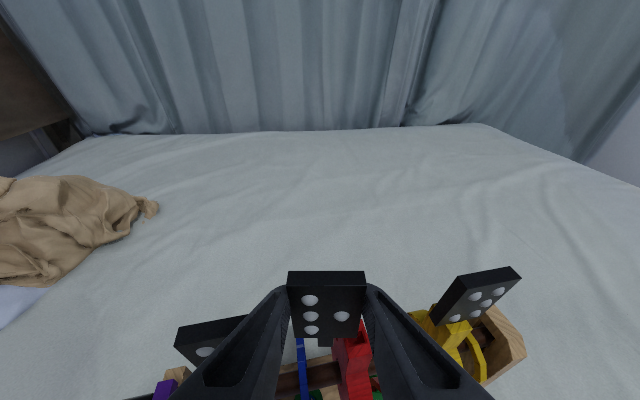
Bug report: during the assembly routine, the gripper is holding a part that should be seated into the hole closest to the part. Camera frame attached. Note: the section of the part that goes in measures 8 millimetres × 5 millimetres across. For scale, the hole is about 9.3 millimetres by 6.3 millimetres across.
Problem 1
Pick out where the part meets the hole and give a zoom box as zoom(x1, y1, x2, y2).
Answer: zoom(260, 260, 400, 400)
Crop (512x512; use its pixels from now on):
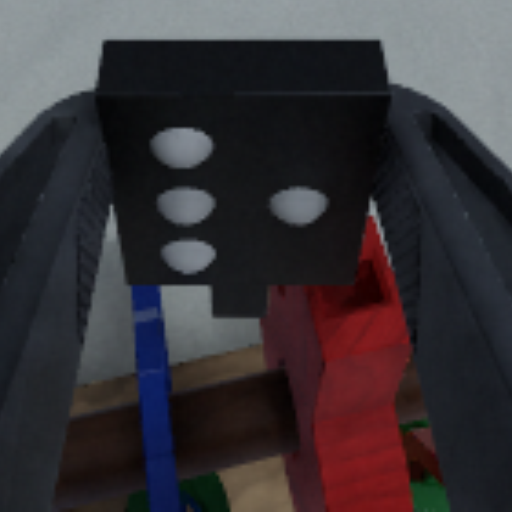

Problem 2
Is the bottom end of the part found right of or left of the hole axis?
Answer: Left

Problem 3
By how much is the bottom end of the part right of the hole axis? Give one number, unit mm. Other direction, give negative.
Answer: -16

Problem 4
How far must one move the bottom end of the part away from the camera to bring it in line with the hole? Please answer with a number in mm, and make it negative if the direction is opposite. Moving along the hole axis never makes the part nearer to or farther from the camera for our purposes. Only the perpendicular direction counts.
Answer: 8

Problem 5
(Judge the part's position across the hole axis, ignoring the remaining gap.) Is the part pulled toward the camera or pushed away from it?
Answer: pulled

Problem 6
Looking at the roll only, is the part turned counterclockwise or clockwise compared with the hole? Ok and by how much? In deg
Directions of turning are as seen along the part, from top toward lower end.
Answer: 11° clockwise

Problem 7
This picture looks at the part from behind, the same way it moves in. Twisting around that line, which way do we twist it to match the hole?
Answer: Counterclockwise.
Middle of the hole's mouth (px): x=350, y=282
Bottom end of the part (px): x=239, y=306
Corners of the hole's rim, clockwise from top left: x=311, y=265, x=373, y=251, x=390, y=301, x=325, y=315
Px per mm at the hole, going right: 6.8
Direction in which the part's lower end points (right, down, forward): [0.01, 0.82, 0.57]
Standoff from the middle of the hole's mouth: 3 mm
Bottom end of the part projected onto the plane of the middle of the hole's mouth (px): x=238, y=316
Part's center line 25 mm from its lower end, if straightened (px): x=242, y=221
